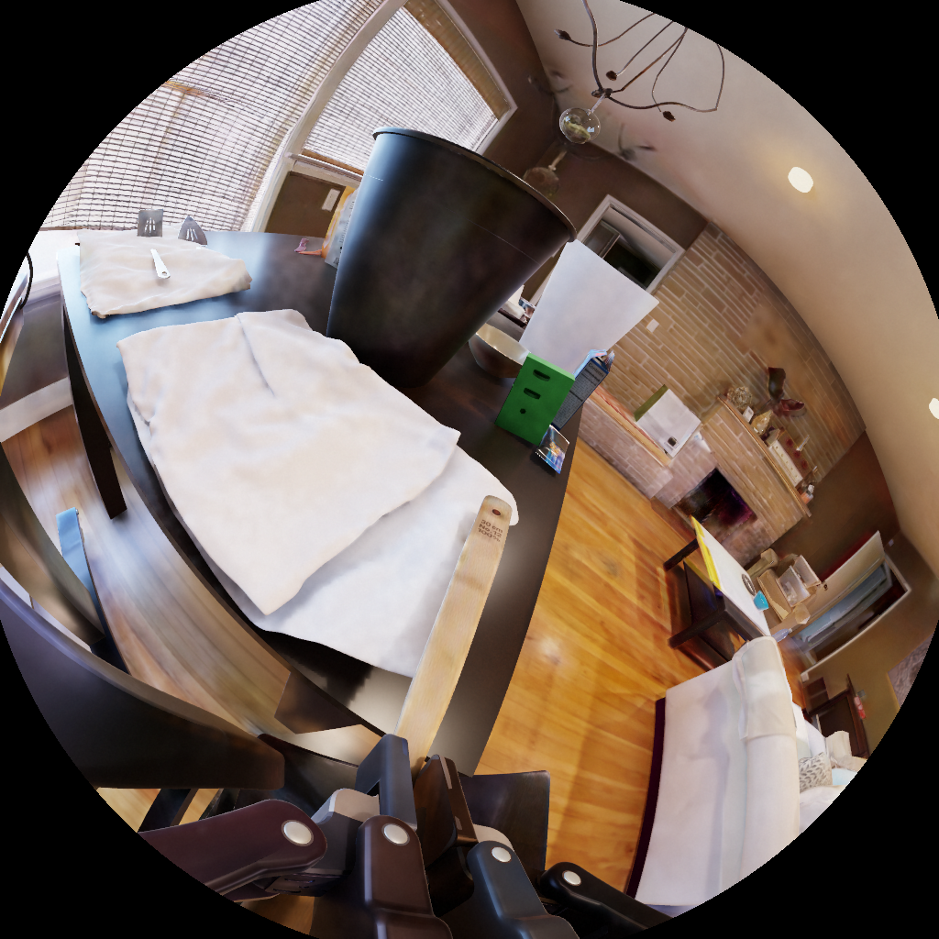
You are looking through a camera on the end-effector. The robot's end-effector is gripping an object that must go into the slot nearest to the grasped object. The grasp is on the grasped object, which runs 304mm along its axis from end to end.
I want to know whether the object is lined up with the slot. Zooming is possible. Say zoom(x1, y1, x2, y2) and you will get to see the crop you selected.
zoom(430, 370, 690, 630)
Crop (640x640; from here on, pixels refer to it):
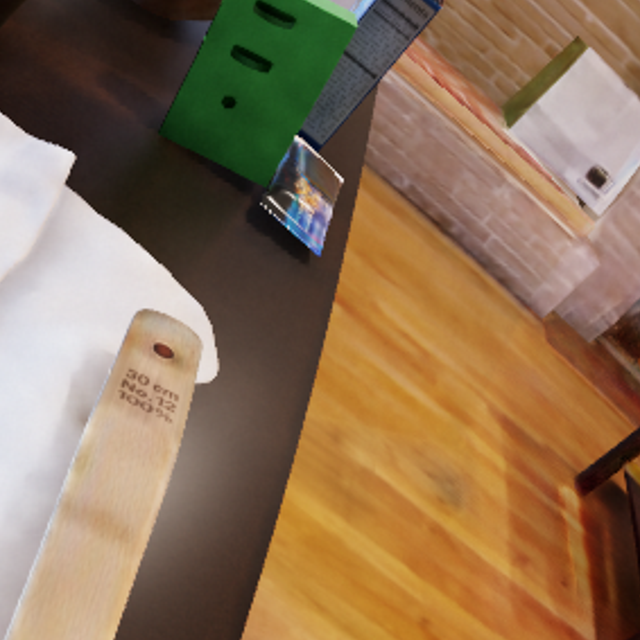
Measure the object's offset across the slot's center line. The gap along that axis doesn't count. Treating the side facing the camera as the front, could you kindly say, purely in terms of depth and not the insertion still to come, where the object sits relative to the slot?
Behind it
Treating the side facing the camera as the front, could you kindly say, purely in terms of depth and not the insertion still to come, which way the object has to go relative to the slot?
Toward the front
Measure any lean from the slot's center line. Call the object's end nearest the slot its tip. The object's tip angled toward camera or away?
away
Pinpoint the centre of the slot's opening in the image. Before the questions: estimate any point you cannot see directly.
(250, 59)
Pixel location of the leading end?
(168, 325)
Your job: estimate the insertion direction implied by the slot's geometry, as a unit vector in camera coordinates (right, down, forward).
[0.25, -0.49, 0.83]
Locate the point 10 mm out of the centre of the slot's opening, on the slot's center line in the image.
(249, 65)
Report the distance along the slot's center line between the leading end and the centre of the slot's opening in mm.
Can't tell exactly from this far: roughly 234 to 281 mm. A closer look would help.
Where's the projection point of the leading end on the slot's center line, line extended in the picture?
(172, 311)
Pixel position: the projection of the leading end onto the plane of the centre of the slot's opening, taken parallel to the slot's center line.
(248, 68)
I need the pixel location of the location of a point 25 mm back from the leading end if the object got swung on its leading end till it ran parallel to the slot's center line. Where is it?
(151, 378)
